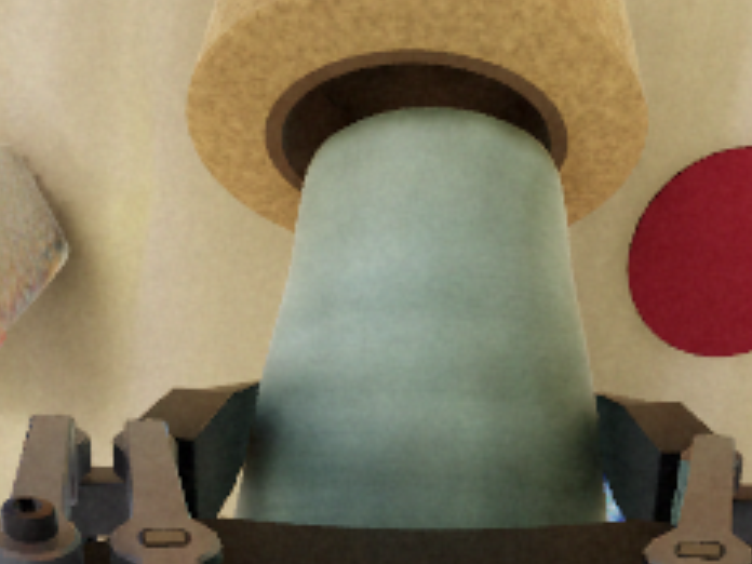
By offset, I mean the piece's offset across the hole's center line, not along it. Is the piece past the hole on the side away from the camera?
Yes
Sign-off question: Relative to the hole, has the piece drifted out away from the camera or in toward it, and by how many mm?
Out away from the camera, 7.0 mm
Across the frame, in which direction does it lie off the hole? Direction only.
right
